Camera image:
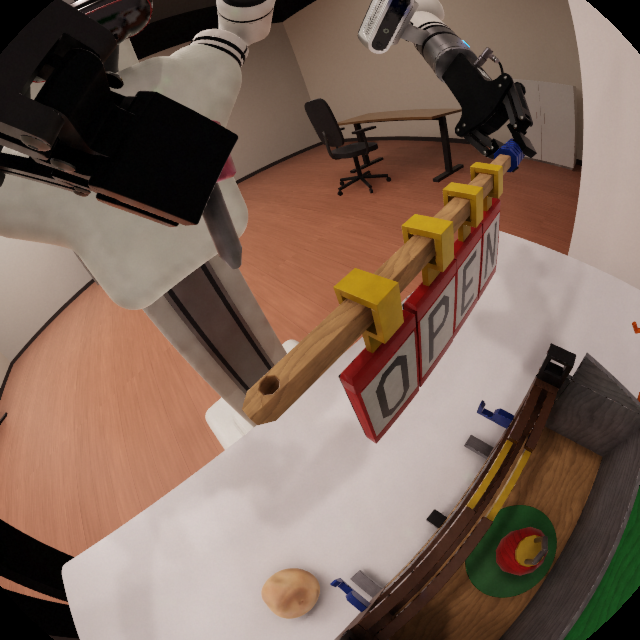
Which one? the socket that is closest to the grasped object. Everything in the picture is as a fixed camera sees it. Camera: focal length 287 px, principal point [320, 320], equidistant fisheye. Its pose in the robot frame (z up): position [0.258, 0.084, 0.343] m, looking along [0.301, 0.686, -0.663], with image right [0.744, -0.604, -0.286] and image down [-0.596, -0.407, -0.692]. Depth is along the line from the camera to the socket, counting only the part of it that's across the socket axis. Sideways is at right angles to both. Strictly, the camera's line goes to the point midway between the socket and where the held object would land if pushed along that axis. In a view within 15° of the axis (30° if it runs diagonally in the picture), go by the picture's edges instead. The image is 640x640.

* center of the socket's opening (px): [269, 385]
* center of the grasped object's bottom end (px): [237, 267]
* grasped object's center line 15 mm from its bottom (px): [212, 204]
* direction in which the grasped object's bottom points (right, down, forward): [0.26, 0.81, 0.53]
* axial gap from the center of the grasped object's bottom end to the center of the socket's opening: 0.035 m
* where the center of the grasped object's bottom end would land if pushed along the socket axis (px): [292, 363]
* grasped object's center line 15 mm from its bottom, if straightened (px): [206, 209]
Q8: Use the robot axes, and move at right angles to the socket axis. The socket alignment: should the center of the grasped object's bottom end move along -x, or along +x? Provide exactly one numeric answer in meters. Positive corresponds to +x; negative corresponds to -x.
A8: -0.009
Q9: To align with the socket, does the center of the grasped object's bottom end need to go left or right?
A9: left
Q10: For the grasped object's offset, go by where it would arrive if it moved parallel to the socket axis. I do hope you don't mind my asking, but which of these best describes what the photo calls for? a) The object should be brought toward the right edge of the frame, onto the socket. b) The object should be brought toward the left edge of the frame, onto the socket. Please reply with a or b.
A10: b
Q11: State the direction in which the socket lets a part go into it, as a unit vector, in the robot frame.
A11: [0.00, 0.00, -1.00]
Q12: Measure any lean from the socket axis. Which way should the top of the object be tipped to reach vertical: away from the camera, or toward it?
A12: toward
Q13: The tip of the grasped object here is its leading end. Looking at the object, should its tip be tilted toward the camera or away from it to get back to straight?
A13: away
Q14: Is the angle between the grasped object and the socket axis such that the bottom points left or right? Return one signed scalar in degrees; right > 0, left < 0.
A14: -7
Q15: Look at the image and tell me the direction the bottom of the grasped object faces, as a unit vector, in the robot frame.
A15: [-0.13, -0.12, -0.98]
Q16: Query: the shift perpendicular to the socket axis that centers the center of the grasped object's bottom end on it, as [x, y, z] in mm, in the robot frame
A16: [-9.4, -0.9, 0.0]
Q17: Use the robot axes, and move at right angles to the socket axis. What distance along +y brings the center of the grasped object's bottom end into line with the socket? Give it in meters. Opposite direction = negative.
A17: -0.001
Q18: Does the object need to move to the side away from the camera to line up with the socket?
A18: No
